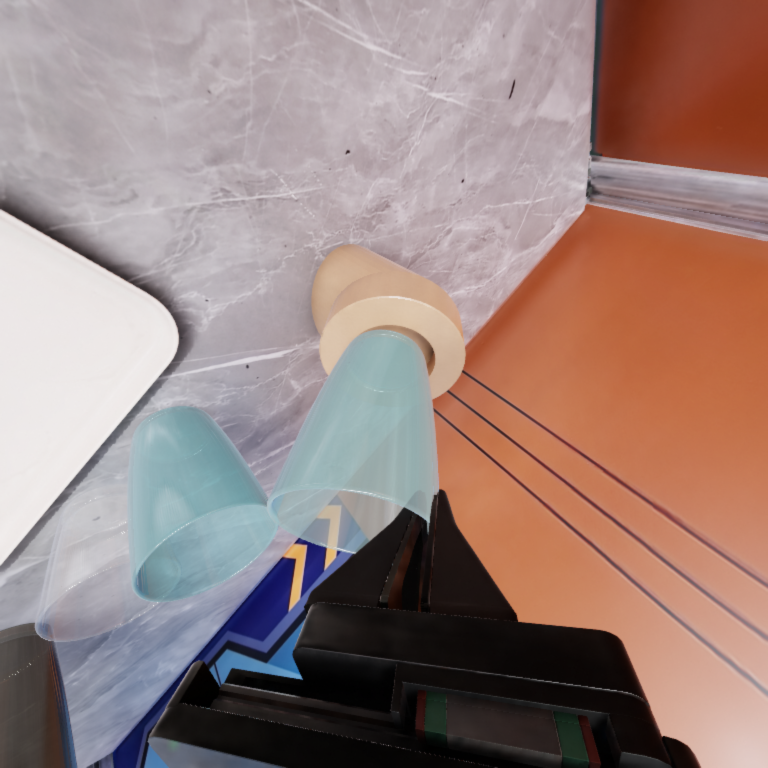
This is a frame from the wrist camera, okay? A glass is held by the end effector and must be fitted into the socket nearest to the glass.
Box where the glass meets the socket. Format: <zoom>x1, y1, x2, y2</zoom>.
<zoom>120, 190, 540, 610</zoom>
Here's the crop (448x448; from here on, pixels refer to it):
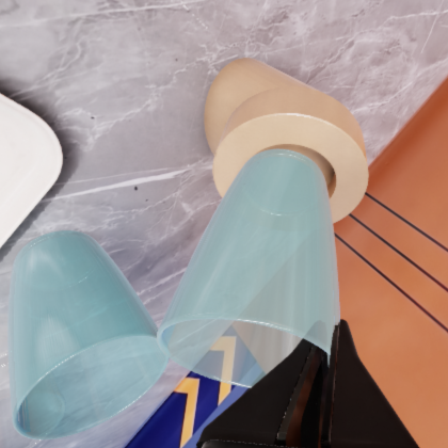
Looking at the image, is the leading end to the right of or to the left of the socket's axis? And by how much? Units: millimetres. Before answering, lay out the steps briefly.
Leading end at [282, 182], socket at [289, 182]
Gap along the axis ≈ 9.4 mm
Pushed straight in, it lands at [284, 173]
Its miss has a component of 6.2 px to the left
Scale that way ≈ 1.45 px/mm
Offset = 6.2 / 1.45 = 4.3 mm
So: Left, 4.3 mm
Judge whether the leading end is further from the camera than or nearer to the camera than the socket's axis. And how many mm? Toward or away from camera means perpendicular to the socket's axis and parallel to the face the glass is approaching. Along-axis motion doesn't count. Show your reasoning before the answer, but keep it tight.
Leading end at [282, 182], socket at [289, 182]
Gap along the axis ≈ 9.4 mm
Pushed straight in, it lands at [284, 173]
Its miss has a component of 8.4 px nearer to the camera
Scale that way ≈ 1.1 px/mm
Offset = 8.4 / 1.1 = 7.6 mm
So: Nearer, 7.6 mm
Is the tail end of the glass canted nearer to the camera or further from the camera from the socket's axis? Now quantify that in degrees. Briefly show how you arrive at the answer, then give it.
Leading end at [282, 182]
50 mm back along its center line: [270, 242]
If it were straight, that would be at [276, 242]
The difference has a component of 0.6 px further from the camera
At about 1.1 px/mm, that's 0.6 / 1.1 = 0.5 mm
Its tail end leans asin(0.5 / 50) = 1° that way, so its leading end points nearer to the camera
So: Further, 1°
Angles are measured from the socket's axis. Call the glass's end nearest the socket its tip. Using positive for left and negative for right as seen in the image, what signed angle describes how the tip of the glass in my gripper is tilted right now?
-3°
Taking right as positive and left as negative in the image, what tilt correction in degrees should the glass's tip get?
-3°
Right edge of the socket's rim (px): [335, 187]
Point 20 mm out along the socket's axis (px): [287, 202]
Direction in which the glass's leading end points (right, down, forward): [0.14, -0.72, 0.68]
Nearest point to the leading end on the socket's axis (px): [288, 191]
